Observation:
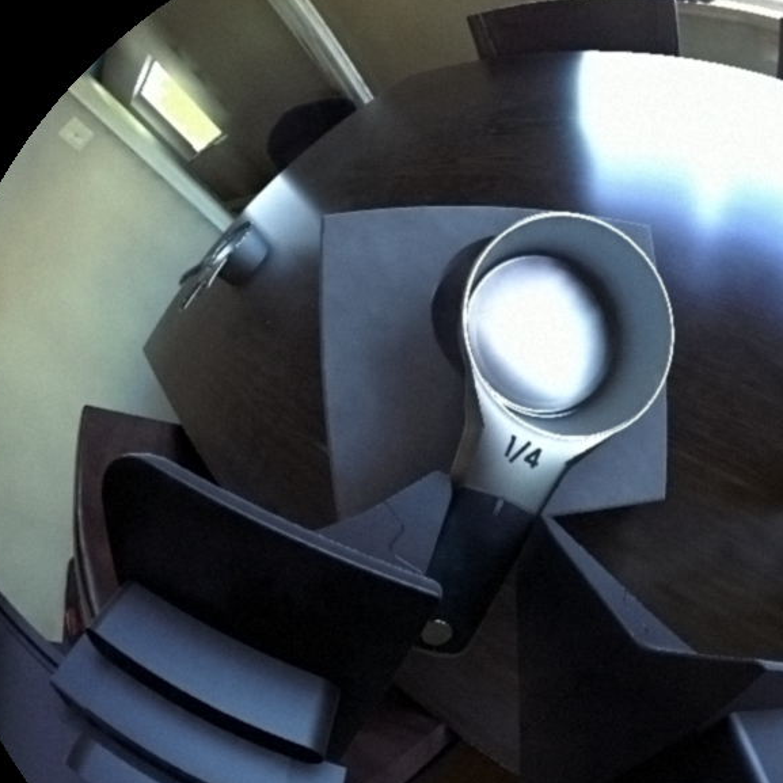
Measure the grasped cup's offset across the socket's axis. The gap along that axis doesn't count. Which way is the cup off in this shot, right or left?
It's off to the right.
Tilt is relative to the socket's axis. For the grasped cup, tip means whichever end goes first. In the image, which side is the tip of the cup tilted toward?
Left
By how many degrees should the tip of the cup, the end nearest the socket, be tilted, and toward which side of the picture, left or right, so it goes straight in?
2° to the right
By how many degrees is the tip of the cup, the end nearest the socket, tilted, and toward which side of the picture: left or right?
2° to the left
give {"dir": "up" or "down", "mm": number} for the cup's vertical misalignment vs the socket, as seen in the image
{"dir": "down", "mm": 8.4}
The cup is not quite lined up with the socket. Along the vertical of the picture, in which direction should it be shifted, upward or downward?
Upward
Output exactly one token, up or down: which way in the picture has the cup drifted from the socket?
down
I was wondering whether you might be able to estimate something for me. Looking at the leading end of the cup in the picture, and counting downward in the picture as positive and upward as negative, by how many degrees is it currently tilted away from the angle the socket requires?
-4°
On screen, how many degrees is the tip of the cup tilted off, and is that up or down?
4°, up
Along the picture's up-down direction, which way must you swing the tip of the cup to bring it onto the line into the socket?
Downward
